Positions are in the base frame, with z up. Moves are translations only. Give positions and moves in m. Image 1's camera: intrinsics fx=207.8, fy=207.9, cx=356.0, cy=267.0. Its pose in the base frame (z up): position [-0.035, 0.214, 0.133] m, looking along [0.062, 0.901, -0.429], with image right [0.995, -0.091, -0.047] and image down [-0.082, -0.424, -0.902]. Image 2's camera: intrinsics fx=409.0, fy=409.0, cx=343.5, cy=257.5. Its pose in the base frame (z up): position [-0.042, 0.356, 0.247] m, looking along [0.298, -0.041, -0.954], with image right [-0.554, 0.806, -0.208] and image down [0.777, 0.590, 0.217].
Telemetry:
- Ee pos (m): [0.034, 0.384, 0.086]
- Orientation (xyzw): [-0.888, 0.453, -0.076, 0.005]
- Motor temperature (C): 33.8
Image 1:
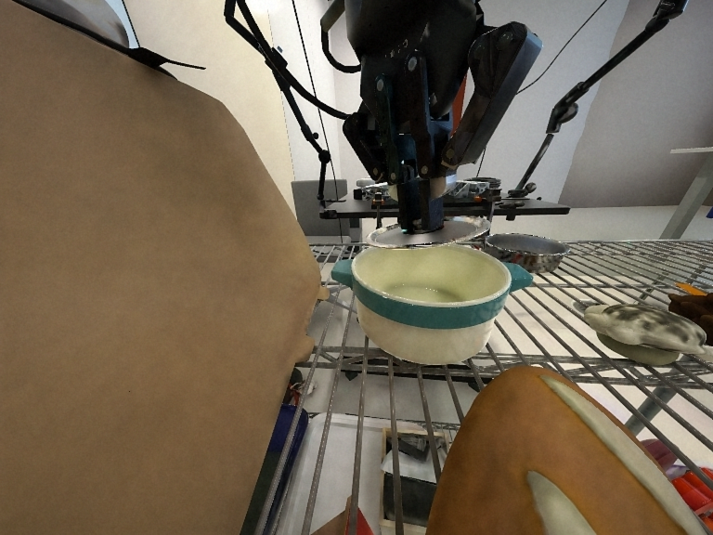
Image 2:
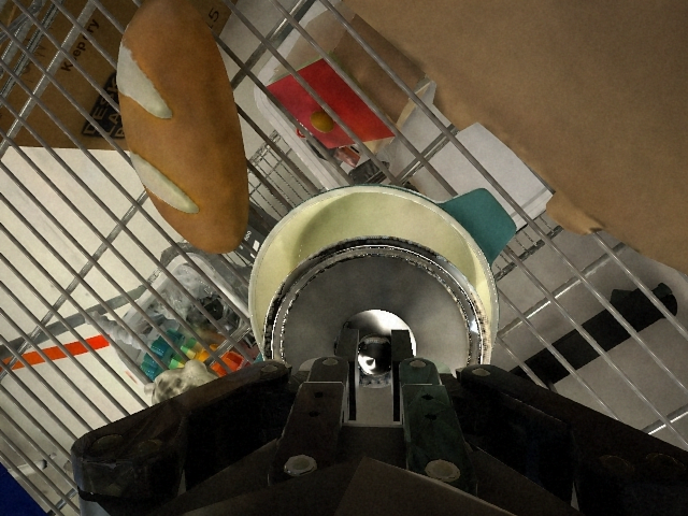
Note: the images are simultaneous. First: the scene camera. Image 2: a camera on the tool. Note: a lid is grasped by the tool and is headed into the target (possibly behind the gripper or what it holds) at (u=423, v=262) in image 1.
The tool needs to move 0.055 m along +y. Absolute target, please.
[0.034, 0.439, 0.086]
